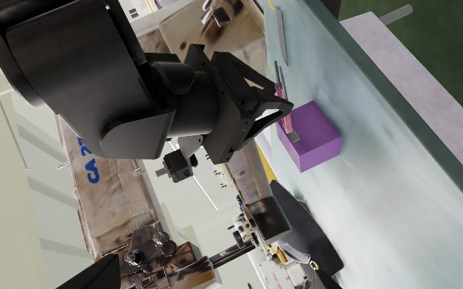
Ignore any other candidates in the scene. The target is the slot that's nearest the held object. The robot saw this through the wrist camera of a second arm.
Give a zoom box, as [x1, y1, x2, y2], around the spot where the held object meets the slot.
[240, 70, 340, 170]
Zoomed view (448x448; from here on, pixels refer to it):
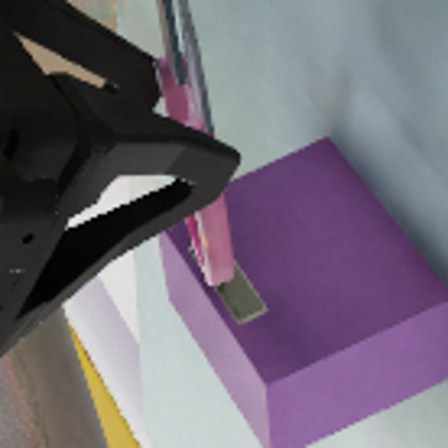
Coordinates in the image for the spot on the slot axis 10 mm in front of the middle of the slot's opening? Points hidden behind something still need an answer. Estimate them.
[225, 257]
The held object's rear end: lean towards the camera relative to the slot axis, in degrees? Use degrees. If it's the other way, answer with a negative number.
-1
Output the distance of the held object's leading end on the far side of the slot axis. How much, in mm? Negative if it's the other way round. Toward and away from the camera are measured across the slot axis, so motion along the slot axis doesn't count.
-2
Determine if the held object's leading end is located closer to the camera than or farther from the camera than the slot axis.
closer
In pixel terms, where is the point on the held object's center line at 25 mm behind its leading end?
[203, 204]
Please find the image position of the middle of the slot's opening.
[227, 278]
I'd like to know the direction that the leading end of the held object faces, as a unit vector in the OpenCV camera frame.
[0.23, 0.56, 0.80]
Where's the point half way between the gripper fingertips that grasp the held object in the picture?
[192, 132]
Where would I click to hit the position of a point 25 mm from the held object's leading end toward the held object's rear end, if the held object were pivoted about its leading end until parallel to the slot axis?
[205, 205]
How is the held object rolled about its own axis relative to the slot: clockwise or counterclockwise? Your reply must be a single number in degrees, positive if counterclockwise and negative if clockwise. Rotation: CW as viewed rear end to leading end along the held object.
-10
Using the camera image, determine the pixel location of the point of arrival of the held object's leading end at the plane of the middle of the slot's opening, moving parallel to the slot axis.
[215, 285]
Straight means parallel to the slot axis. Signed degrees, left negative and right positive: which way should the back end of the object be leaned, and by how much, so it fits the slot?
+2°
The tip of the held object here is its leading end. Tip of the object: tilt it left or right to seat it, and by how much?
Left by 2°
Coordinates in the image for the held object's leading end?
[213, 262]
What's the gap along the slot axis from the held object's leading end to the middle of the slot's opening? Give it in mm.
10 mm
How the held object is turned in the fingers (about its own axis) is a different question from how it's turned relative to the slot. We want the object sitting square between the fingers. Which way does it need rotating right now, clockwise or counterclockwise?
It needs rotating counterclockwise, by 15°.
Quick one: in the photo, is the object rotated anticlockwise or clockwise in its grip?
It's rotated clockwise in its grip.
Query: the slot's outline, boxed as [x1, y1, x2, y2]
[190, 237, 265, 321]
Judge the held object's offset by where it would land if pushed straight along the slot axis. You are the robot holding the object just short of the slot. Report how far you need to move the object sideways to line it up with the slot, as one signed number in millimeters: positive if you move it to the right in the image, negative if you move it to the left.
+3 mm
